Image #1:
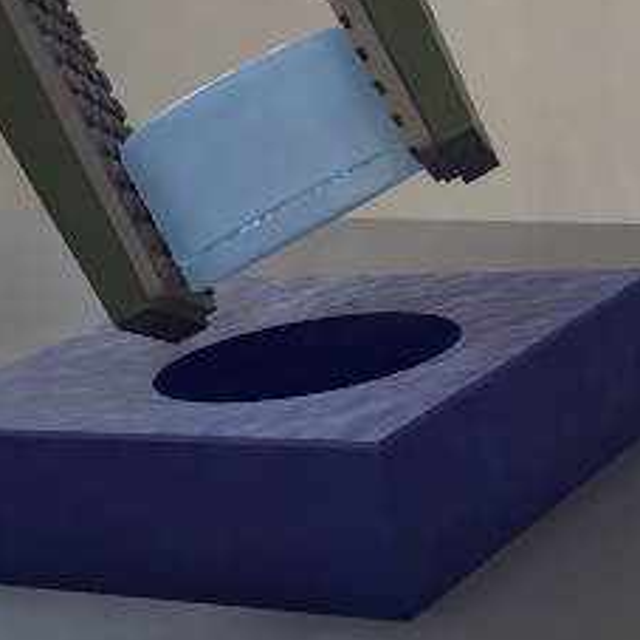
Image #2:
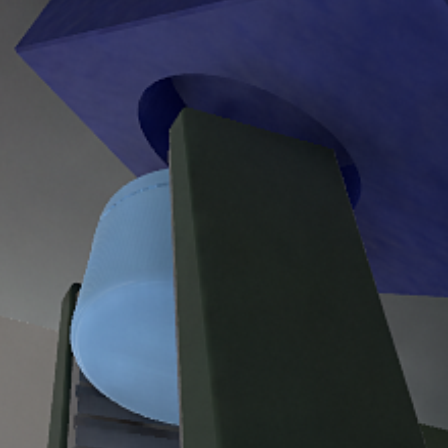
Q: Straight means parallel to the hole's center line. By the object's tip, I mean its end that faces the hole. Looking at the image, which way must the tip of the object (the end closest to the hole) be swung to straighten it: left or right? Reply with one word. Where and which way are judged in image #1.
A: left
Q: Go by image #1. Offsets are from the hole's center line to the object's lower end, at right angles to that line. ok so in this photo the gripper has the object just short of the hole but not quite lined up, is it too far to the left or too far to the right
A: too far to the right
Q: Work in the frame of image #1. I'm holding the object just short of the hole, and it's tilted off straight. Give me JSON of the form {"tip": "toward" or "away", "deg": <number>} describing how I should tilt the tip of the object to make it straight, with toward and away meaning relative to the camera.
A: {"tip": "away", "deg": 11}
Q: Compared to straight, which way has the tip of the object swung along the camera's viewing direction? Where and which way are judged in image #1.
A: Toward the camera
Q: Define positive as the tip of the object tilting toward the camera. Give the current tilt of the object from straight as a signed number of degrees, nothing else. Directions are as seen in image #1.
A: 11
